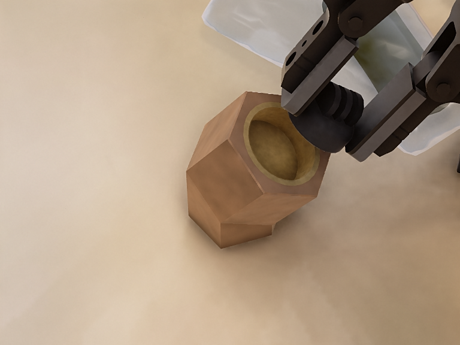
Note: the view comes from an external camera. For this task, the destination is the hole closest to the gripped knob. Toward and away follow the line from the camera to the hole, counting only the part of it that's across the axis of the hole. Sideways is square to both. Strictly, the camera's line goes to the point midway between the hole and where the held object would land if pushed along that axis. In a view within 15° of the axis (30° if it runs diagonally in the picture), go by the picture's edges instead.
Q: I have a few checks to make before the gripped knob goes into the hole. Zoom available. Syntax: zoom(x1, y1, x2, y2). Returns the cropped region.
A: zoom(200, 40, 370, 210)
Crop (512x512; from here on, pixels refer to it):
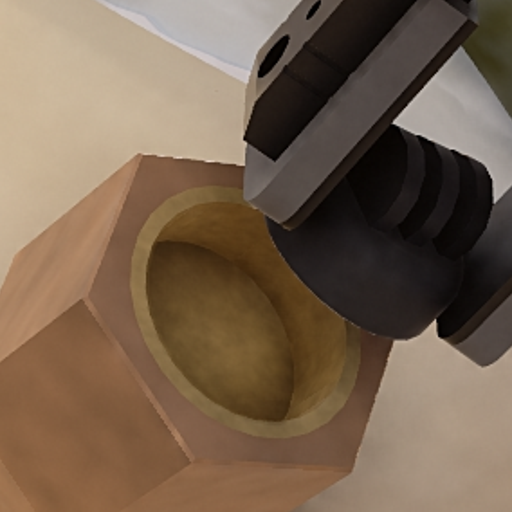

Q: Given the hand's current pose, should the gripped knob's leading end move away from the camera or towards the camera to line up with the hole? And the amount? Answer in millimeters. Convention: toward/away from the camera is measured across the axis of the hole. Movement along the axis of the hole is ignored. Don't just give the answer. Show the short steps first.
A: Leading end at [342, 264], hole at [247, 310]
Gap along the axis ≈ 9.0 mm
Pushed straight in, it lands at [303, 292]
Its miss has a component of 56.3 px away from the camera
Scale that way ≈ 5.69 px/mm
Offset = 56.3 / 5.69 = 9.9 mm
So: Towards, 9.9 mm

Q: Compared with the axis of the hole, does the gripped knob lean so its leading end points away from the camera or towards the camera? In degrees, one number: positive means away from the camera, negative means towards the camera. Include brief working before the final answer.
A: If it were straight, the gripped knob would be seen about 44° from end-on
It's seen about 66° from end-on
Its back end leans 66 - 44 = 22° away from the camera, so its leading end points towards the camera
So: -22

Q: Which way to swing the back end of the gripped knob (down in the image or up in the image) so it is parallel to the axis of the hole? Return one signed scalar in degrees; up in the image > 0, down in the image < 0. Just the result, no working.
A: -10

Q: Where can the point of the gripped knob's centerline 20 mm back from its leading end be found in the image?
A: [442, 158]

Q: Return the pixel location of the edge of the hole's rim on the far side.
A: [318, 259]

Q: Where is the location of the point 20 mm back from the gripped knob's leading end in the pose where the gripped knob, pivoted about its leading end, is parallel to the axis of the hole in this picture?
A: [433, 199]
